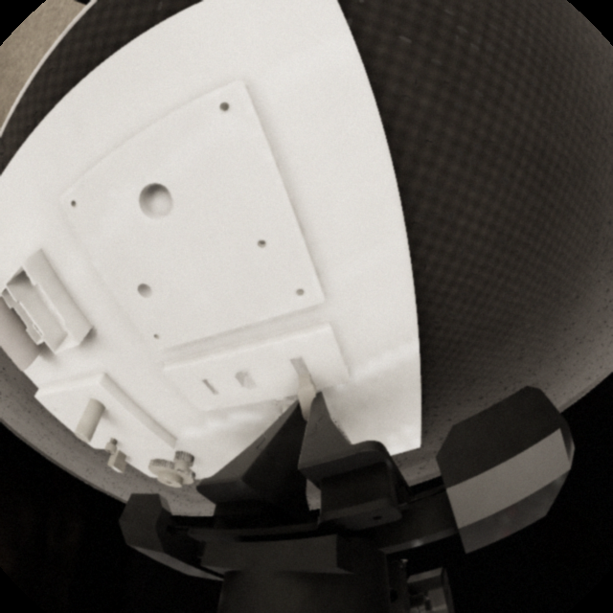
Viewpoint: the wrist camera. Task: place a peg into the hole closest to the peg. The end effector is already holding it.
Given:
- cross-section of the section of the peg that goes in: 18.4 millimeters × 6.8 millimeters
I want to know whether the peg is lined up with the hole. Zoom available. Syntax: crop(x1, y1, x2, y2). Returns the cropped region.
crop(260, 310, 360, 410)
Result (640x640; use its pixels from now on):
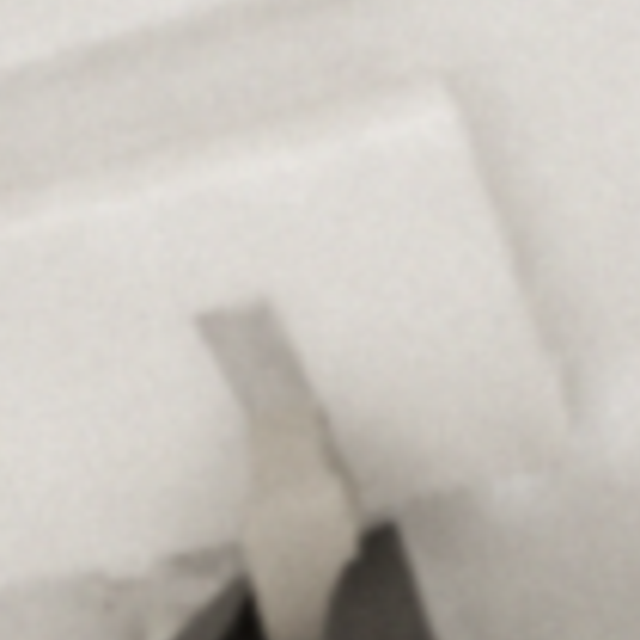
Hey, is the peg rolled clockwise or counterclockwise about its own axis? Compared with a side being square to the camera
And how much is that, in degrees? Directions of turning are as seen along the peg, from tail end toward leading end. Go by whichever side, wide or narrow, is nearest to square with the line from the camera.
Counterclockwise, 11°
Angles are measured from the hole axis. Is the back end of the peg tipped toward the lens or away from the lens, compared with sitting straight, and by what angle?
Away from the lens, 7°
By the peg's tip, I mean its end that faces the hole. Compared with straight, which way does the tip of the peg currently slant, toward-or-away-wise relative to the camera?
Toward the camera
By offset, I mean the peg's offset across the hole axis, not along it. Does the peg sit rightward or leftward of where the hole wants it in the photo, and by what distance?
Rightward, 3.7 mm
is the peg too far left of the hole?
no
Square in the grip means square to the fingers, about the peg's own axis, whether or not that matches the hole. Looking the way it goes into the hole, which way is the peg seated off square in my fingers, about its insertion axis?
Clockwise
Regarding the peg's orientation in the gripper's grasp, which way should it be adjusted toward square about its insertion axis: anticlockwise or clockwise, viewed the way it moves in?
Anticlockwise
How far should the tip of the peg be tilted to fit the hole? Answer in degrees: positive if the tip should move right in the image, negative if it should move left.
+5°
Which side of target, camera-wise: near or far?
Far.
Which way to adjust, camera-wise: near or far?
Near.
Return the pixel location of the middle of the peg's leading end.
[305, 457]
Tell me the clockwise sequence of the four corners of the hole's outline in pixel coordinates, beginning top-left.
[190, 316], [268, 296], [332, 428], [259, 445]
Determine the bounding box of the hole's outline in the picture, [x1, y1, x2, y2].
[190, 296, 332, 445]
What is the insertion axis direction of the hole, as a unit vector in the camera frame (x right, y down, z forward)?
[-0.03, -0.57, 0.82]
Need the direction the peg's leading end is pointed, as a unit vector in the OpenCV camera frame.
[-0.13, -0.66, 0.74]
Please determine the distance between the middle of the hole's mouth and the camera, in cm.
16.9 cm
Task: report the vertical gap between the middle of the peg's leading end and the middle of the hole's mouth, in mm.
4.1 mm
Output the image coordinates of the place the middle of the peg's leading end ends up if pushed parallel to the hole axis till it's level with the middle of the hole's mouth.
[304, 425]
